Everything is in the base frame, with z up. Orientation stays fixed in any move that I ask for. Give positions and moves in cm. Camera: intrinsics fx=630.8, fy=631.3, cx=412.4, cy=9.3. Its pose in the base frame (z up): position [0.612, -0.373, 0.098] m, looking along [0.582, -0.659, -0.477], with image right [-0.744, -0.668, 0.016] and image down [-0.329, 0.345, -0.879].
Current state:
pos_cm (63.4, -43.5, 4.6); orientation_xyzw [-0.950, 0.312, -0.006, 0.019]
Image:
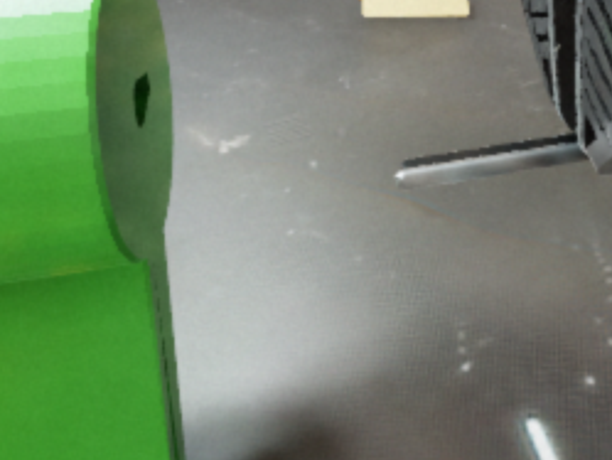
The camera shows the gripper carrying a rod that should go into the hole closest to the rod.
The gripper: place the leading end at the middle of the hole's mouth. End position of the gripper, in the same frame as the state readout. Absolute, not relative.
(65.9, -41.8, 5.3)
